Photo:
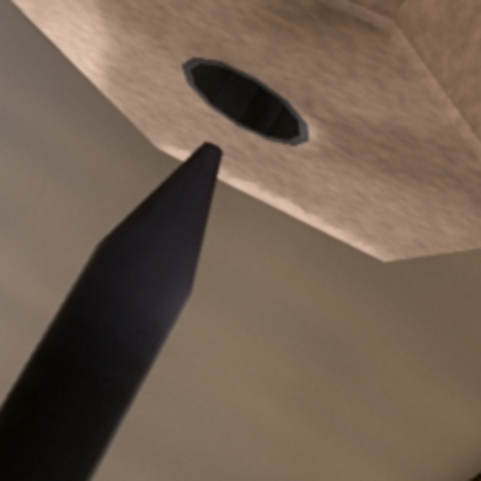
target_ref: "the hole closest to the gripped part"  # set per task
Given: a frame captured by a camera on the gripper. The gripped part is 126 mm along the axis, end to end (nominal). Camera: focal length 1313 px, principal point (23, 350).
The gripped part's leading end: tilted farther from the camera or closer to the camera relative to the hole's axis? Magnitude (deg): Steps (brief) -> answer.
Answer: If it were straight, the gripped part would be seen about 73° from end-on
It's seen about 65° from end-on
Its rear end leans 73 - 65 = 8° closer to the camera, so its leading end points farther from the camera
Answer: 8° farther
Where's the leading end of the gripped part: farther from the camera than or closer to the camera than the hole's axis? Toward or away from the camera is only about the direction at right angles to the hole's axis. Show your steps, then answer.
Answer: Leading end at (212, 148), hole at (245, 102)
Gap along the axis ≈ 5.8 mm
Pushed straight in, it lands at (248, 92)
Its miss has a component of 10.1 px closer to the camera
Scale that way ≈ 3.98 px/mm
Offset = 10.1 / 3.98 = 2.5 mm
Answer: Closer
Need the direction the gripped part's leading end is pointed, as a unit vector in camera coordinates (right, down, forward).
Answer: [0.49, -0.84, 0.23]
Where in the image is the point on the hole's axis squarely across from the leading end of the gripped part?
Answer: (210, 157)
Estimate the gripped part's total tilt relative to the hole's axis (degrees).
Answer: 8
